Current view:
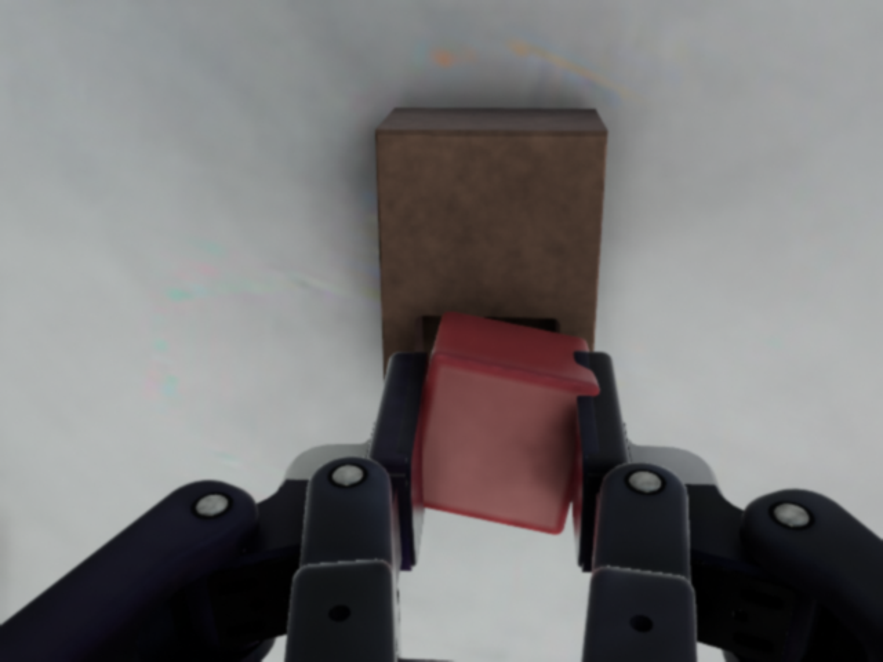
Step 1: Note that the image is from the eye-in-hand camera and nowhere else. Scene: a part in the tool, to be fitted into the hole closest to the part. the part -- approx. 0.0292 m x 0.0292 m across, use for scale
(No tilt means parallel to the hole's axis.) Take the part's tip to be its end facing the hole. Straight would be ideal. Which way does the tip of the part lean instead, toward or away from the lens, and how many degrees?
Away from the lens, 6°
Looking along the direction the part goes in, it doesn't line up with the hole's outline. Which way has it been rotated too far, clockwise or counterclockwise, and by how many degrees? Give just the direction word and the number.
clockwise 11
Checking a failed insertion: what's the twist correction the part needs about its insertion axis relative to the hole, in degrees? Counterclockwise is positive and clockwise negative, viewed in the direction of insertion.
11°
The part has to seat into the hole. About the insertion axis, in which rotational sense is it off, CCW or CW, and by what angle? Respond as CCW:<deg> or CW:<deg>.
CW:11
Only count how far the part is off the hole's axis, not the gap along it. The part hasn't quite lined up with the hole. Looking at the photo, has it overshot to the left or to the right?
It has overshot to the right.
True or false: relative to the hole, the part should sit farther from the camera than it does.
True
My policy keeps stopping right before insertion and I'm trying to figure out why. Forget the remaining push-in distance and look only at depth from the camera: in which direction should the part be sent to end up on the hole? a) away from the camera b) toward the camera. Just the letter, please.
a
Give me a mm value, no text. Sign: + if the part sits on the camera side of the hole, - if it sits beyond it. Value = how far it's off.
2
